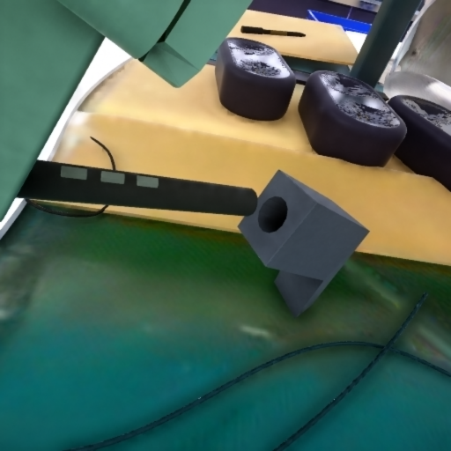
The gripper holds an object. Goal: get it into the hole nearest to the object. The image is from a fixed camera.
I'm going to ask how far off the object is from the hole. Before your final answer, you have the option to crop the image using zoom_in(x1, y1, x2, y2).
zoom_in(100, 110, 300, 310)
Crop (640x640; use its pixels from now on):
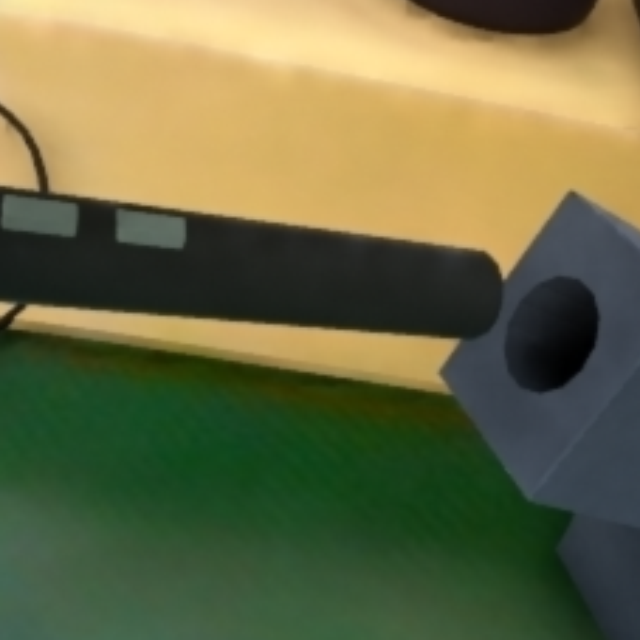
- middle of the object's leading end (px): (483, 295)
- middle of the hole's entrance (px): (549, 334)
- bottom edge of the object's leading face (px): (474, 339)
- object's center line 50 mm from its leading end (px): (19, 246)
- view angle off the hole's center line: 44°
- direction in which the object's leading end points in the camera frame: [0.89, 0.05, 0.46]
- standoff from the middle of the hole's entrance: 14 mm
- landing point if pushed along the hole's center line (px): (559, 328)

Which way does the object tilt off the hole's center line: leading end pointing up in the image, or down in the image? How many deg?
up, 14°

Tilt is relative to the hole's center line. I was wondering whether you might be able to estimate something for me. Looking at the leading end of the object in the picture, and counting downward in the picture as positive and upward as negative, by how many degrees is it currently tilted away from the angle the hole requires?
-14°

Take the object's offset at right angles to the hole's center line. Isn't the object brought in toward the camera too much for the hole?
Yes

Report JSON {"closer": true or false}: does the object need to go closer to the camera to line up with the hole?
{"closer": false}

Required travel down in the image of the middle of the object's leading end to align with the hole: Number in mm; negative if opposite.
+1

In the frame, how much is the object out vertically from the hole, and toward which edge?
1 mm, toward the top edge

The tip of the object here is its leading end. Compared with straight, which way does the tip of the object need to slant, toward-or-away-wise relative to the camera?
Away from the camera
